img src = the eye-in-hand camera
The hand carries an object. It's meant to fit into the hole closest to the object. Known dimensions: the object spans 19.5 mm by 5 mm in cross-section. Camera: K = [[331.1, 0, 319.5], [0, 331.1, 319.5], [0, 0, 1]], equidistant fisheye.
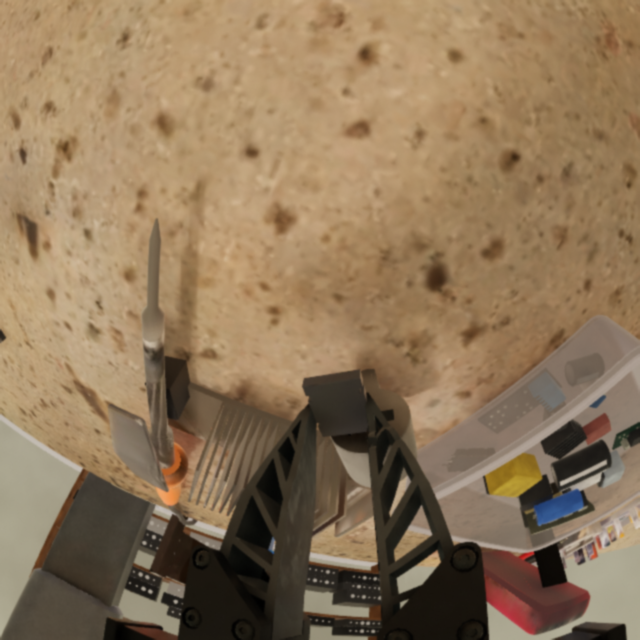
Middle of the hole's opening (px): (368, 418)
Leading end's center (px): (349, 435)
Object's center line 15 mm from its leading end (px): (340, 407)
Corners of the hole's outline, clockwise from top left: (343, 416), (393, 409), (394, 420), (343, 427)
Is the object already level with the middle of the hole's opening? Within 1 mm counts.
Yes
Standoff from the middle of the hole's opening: 0.5 mm
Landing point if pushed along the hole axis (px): (349, 435)
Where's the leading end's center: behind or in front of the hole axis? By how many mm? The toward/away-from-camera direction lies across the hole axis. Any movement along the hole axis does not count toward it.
4.9 mm in front
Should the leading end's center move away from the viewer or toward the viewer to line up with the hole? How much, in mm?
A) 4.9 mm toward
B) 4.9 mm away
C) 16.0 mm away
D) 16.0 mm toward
B
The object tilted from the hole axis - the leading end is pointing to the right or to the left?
Left
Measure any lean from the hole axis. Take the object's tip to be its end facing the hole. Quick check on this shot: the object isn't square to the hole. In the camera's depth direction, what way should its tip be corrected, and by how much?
Away from the camera, 5°
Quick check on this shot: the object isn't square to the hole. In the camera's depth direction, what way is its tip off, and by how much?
Toward the camera, 5°
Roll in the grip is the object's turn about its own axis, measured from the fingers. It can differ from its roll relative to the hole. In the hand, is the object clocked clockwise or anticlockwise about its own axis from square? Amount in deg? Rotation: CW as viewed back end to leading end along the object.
0°
